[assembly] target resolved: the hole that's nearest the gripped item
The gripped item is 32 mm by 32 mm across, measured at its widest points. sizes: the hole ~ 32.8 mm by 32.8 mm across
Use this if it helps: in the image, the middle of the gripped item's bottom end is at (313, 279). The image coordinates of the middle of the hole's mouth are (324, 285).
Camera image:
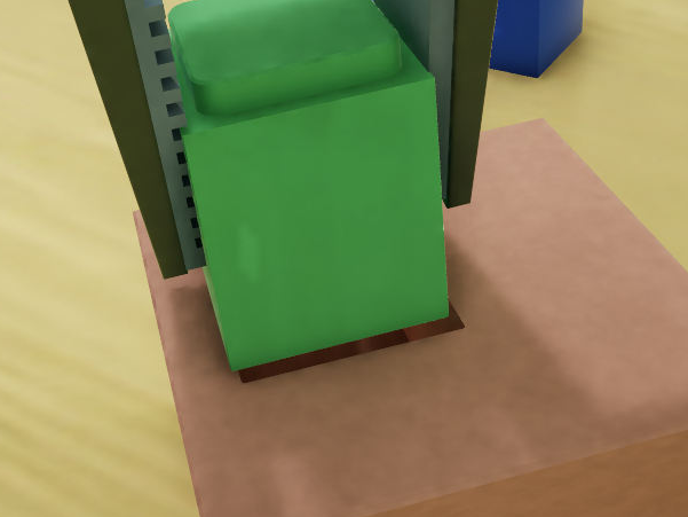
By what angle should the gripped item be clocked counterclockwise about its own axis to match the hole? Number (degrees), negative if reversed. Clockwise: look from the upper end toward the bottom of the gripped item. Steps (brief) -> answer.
Across its bottom, its midline runs from (212, 303) to (413, 254)
Matched to the hole, that would run from (212, 304) to (412, 253)
So it's rolled about 1° clockwise
Final answer: 1

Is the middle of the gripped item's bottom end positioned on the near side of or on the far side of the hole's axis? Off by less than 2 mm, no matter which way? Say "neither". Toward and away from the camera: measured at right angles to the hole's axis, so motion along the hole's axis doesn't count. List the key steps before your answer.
Bottom at (313, 279), hole at (324, 285)
Gap along the axis ≈ 0.8 mm
Pushed straight in, it lands at (314, 282)
Its miss has a component of 3.8 px to the far side
Scale that way ≈ 4.14 px/mm
Offset = 3.8 / 4.14 = 0.9 mm
Final answer: neither

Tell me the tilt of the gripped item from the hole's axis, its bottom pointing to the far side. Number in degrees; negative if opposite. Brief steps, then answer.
Bottom at (313, 279)
30 mm back along its center line: (289, 108)
If it were straight, that would be at (293, 109)
The difference has a component of 1.7 px to the far side
At about 3.59 px/mm, that's 1.7 / 3.59 = 0.5 mm
Its upper end leans asin(0.5 / 30) = 1° that way, so its bottom points to the near side
Final answer: -1

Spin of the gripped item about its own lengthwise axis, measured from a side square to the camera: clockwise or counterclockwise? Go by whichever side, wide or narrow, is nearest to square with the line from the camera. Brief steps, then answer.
Across its bottom, its midline runs from (212, 303) to (413, 254)
Square to the camera, that would run from (210, 293) to (417, 264)
So it's rolled about 9° counterclockwise
Final answer: Counterclockwise

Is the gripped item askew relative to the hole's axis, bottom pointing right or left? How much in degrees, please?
Right, 1 degree
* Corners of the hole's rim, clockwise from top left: (201, 248), (391, 204), (465, 327), (242, 383)
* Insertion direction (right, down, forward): [0.12, 0.83, 0.55]
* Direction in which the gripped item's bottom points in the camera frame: [0.14, 0.83, 0.54]
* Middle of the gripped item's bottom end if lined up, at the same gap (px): (323, 281)
